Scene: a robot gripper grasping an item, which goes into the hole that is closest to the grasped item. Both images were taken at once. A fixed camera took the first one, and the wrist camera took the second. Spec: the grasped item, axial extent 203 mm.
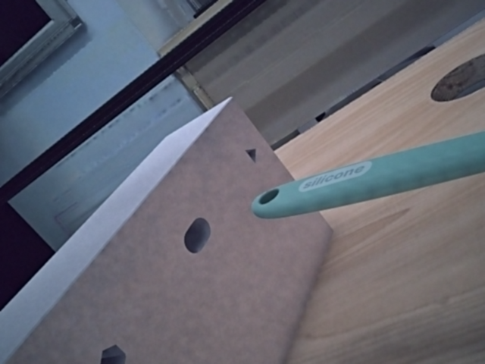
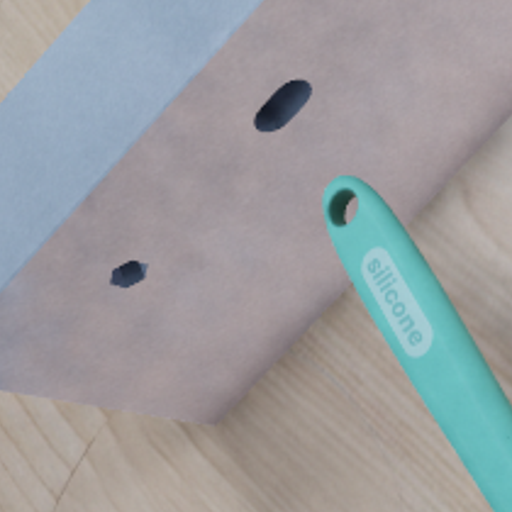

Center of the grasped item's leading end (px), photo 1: (254, 207)
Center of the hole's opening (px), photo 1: (197, 235)
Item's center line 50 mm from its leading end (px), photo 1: (396, 172)
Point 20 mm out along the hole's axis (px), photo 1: (235, 221)
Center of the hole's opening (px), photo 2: (283, 106)
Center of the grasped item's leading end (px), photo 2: (334, 182)
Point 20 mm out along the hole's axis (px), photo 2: (314, 164)
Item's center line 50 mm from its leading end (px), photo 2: (453, 378)
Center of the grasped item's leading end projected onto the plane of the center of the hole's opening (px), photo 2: (287, 97)
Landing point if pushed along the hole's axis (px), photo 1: (199, 229)
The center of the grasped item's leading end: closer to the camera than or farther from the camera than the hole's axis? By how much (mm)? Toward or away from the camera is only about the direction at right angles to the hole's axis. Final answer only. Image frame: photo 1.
Farther, 1.8 mm
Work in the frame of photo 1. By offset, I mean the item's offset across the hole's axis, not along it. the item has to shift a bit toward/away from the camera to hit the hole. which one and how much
toward, 1.8 mm
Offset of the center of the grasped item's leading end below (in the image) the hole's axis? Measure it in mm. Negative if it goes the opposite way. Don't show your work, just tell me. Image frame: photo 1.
-1.9
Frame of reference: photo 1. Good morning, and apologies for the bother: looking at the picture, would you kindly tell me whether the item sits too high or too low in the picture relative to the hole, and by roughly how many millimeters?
Too high, by 1.9 mm
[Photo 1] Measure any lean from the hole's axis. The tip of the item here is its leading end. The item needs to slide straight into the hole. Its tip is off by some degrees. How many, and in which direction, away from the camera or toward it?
2 degrees, toward the camera.
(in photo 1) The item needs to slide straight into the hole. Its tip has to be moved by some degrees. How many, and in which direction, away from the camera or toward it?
2 degrees, away from the camera.
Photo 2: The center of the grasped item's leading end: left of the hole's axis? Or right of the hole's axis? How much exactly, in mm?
Right, 1.8 mm
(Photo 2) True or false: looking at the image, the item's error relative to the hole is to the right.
True
